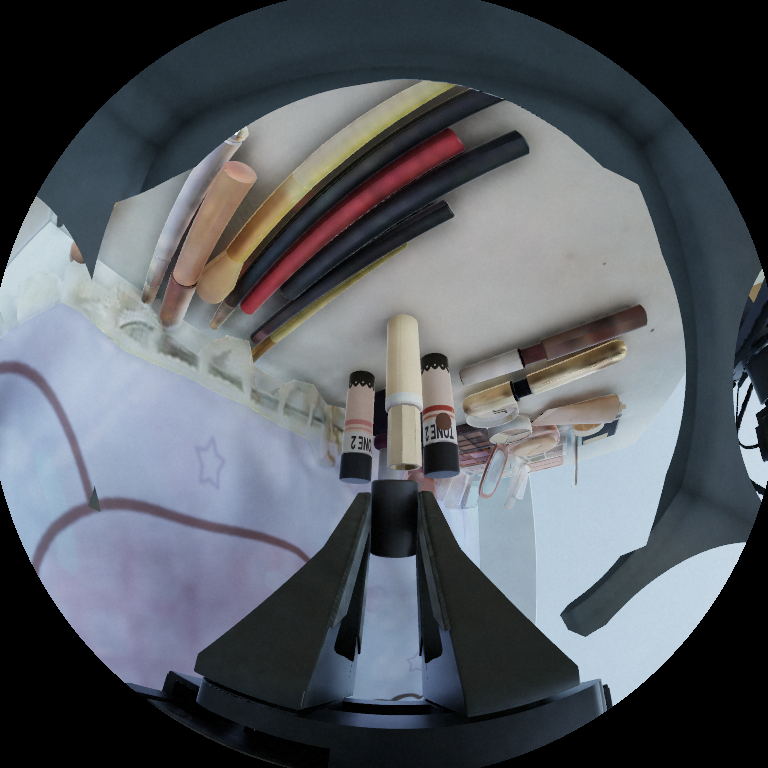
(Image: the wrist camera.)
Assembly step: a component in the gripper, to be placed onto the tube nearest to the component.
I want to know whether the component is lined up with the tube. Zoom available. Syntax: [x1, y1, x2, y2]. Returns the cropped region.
[330, 430, 470, 570]
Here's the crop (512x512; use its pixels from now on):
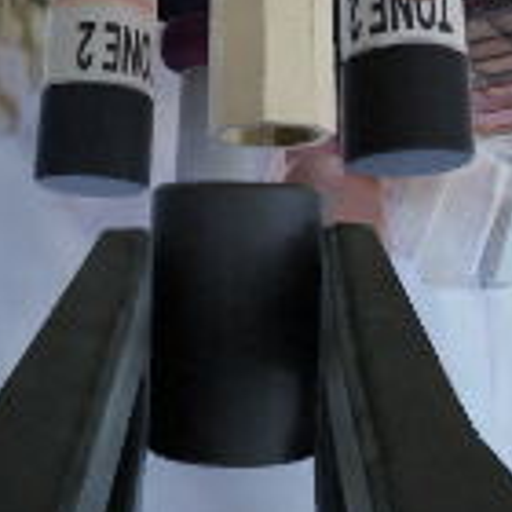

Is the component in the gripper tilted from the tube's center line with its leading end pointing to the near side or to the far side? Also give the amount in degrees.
8° to the near side

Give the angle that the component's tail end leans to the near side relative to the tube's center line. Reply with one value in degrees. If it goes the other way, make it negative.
-8

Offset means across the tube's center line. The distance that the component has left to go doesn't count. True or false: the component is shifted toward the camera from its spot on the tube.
True

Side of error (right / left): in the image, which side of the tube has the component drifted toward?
Left

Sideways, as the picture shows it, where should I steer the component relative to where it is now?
Further right
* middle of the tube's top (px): [272, 136]
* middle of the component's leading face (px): [238, 186]
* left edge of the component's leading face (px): [151, 184]
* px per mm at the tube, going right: 8.9
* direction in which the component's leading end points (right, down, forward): [0.02, -0.91, 0.40]
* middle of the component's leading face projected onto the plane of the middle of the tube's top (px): [238, 128]
